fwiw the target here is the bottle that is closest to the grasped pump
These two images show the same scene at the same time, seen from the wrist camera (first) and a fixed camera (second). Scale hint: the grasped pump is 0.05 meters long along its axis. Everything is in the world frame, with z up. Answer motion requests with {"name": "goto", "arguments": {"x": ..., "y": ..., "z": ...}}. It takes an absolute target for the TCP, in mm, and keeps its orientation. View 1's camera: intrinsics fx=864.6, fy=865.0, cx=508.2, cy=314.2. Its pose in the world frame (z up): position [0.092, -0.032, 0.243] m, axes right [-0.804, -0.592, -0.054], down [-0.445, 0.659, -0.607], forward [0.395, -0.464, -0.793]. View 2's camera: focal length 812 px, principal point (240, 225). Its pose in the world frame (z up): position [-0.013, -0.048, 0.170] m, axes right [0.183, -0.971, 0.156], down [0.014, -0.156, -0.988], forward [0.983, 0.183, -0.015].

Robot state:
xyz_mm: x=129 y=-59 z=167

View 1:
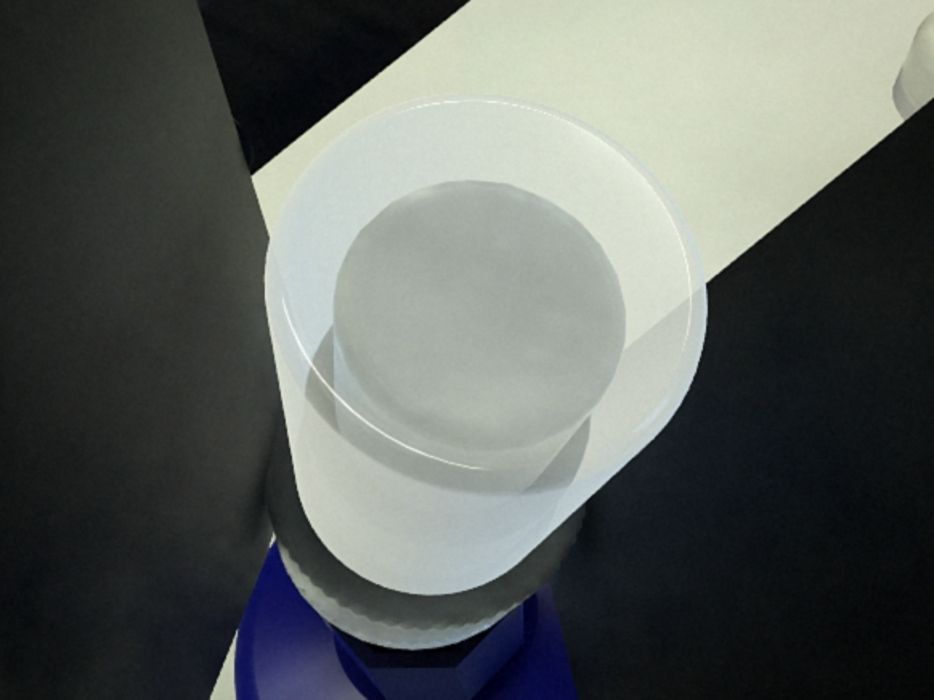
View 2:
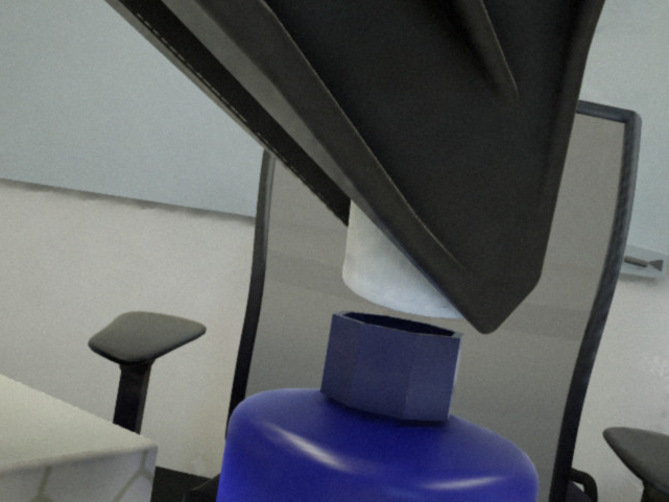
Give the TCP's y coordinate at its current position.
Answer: -59
